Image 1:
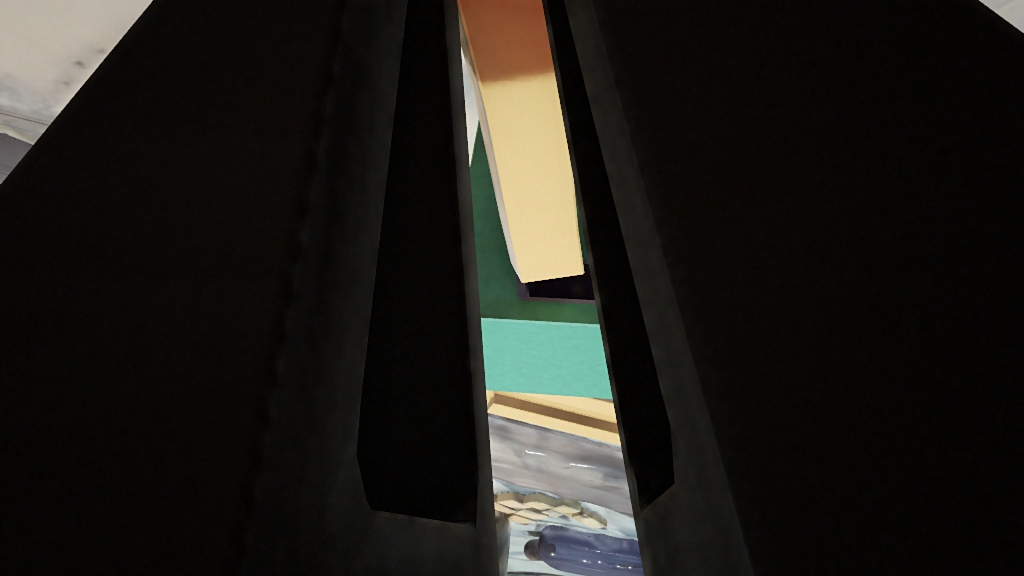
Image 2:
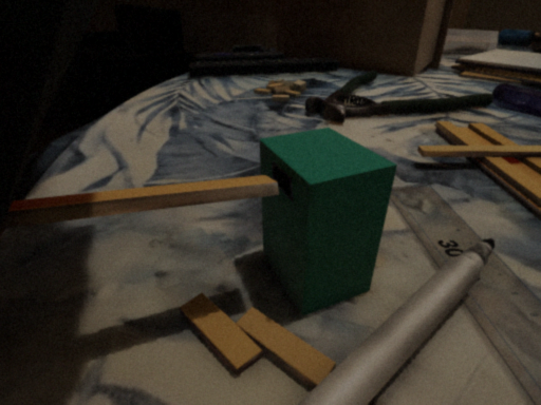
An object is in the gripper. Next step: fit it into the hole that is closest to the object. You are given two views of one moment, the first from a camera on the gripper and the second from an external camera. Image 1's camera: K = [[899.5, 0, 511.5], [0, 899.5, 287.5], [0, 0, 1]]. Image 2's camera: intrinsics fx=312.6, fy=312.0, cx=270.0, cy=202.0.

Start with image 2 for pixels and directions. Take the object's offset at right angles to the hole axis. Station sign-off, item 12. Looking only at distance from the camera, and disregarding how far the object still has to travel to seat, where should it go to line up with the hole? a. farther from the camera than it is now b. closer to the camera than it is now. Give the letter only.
a

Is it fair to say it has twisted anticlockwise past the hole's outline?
Yes

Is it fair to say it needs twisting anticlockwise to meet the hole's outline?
No

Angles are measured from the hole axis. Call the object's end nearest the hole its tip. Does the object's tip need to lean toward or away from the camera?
It needs to lean toward the camera.

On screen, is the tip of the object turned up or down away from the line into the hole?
down

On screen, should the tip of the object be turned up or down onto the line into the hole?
up
